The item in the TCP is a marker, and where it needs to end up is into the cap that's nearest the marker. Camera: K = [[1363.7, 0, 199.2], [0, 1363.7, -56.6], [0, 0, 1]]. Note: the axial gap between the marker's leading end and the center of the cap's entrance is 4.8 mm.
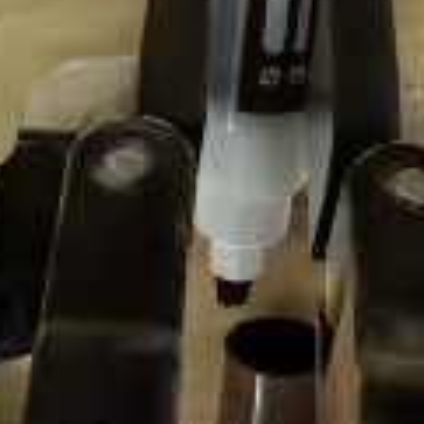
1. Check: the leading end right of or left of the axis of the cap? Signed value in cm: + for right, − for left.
-0.65
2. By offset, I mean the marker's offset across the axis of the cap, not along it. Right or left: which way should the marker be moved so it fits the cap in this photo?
right
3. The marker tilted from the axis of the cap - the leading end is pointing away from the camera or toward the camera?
away
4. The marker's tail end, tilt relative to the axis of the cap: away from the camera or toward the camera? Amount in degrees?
toward, 2°
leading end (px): [233, 309]
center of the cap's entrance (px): [279, 344]
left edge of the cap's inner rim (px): [227, 341]
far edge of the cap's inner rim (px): [280, 317]
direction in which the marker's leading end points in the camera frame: [-0.09, 0.95, 0.31]
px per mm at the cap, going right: 7.4
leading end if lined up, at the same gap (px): [281, 313]
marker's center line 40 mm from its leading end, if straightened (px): [245, 27]
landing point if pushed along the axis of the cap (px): [231, 340]
